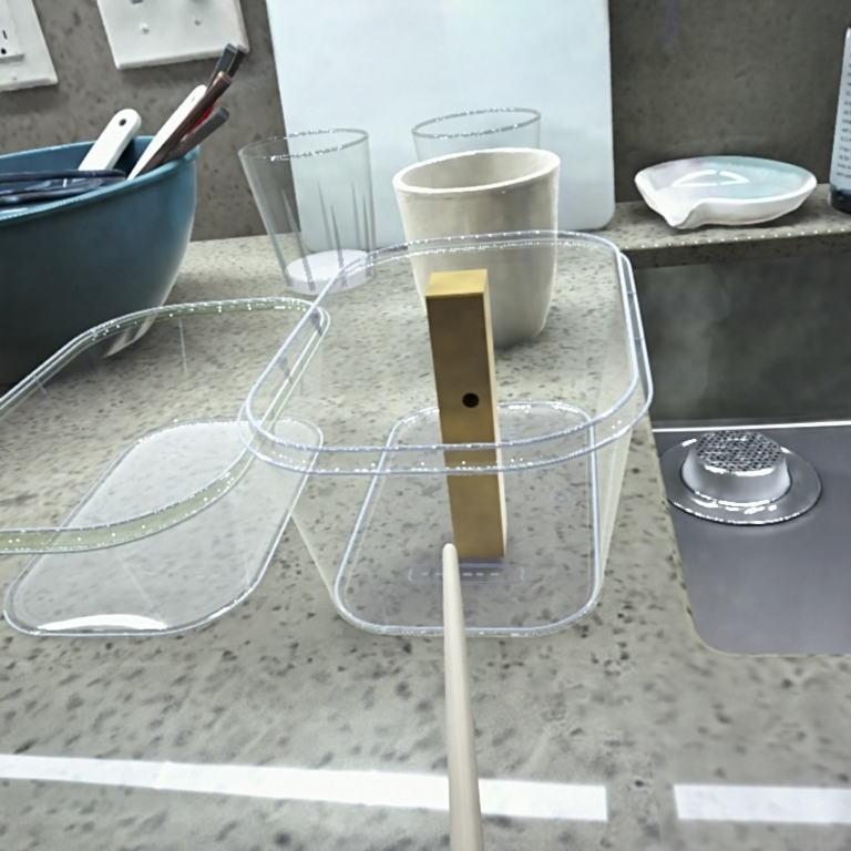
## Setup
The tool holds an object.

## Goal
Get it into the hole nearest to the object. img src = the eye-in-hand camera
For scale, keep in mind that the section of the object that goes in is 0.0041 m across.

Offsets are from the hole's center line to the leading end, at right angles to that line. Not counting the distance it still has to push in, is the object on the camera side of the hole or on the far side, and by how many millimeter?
On the camera side, 1 mm.
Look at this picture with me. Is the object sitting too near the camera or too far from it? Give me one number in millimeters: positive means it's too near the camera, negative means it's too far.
+1 mm
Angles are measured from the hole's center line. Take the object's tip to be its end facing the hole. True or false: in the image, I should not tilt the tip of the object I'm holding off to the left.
True
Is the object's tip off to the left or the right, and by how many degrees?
The left, 8°
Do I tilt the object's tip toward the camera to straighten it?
No.
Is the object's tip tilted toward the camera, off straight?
Yes.
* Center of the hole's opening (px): (470, 400)
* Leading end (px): (449, 546)
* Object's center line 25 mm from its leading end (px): (454, 624)
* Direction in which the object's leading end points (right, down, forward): [-0.02, -0.57, 0.82]
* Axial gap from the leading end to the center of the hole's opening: 78 mm
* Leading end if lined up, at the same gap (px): (449, 549)
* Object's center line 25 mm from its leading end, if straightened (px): (439, 617)
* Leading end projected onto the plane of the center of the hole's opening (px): (470, 398)
